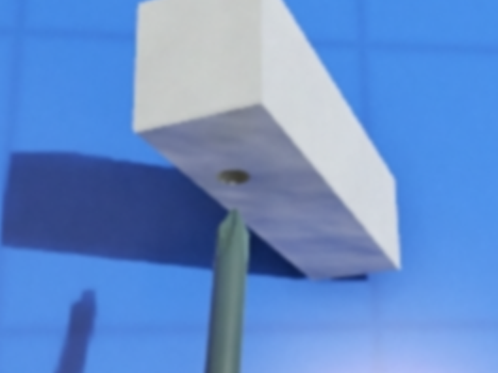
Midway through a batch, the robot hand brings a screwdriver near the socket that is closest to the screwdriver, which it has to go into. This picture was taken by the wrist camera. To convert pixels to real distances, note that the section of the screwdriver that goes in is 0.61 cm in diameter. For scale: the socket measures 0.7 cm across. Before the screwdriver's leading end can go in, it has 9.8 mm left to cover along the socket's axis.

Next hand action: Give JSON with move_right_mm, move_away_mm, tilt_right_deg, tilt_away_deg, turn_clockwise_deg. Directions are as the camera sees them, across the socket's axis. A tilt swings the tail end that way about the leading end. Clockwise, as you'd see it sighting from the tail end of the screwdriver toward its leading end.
{"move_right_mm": -0.3, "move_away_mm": 6.3, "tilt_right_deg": 4, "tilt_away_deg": 11, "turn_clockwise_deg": 0}
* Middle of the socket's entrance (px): (232, 177)
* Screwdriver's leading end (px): (234, 210)
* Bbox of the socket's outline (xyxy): [215, 169, 250, 184]
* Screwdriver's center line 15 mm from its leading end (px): (229, 280)
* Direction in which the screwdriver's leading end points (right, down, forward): [0.07, -0.87, 0.48]
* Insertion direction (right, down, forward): [0.01, -0.95, 0.31]
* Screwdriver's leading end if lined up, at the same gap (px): (232, 222)
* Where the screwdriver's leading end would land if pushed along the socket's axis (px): (234, 163)
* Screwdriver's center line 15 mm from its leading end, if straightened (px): (234, 286)
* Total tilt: 12°
